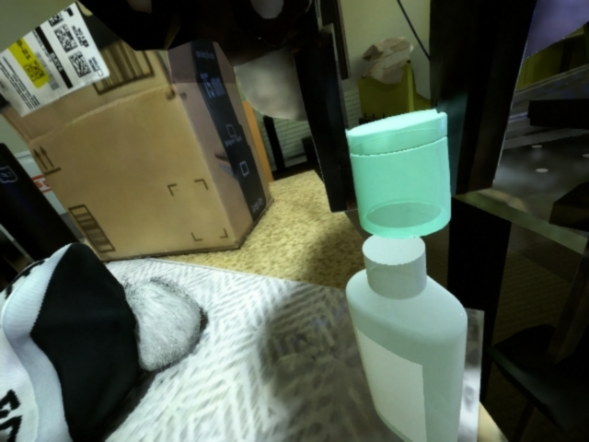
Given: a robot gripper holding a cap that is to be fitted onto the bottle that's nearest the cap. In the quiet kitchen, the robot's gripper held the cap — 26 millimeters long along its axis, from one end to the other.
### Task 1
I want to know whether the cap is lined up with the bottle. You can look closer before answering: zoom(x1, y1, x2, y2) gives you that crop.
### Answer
zoom(290, 50, 540, 300)
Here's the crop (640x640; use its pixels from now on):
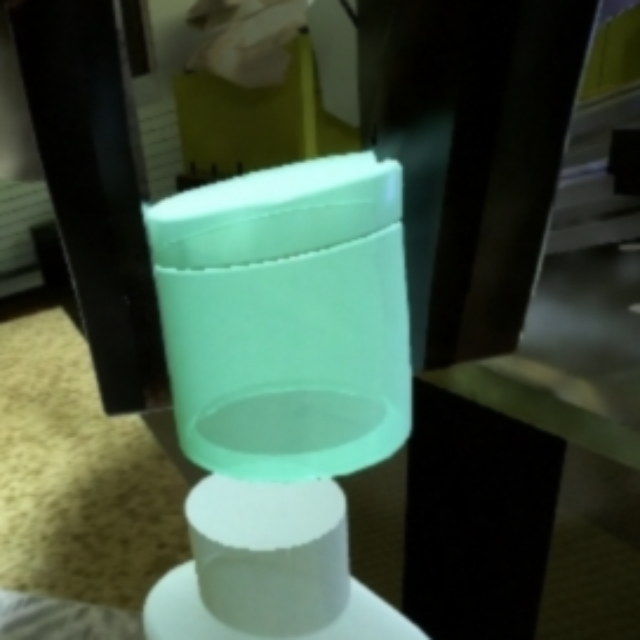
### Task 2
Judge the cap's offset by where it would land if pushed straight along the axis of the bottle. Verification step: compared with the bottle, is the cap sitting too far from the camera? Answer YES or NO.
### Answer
NO
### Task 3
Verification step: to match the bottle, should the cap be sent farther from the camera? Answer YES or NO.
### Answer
YES
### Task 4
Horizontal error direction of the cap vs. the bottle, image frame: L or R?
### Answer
R
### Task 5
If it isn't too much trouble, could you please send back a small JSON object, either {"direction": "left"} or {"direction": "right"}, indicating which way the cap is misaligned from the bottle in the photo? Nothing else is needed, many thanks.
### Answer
{"direction": "right"}
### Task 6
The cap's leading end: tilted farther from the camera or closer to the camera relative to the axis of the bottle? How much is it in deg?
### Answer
Closer, 3 degrees
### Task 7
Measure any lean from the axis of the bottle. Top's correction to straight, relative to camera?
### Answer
3° toward the camera.
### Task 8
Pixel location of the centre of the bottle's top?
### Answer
(261, 501)
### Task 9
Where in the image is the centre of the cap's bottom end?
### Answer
(287, 430)
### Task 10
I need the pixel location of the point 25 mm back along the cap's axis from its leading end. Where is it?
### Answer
(265, 188)
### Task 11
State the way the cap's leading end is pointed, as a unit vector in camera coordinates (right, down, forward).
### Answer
[0.25, 0.89, 0.39]
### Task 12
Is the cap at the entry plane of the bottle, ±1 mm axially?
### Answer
No
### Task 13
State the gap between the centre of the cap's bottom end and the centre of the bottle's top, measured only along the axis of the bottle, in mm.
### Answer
9.9 mm
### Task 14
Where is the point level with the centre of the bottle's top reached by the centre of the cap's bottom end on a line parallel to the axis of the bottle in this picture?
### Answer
(293, 505)
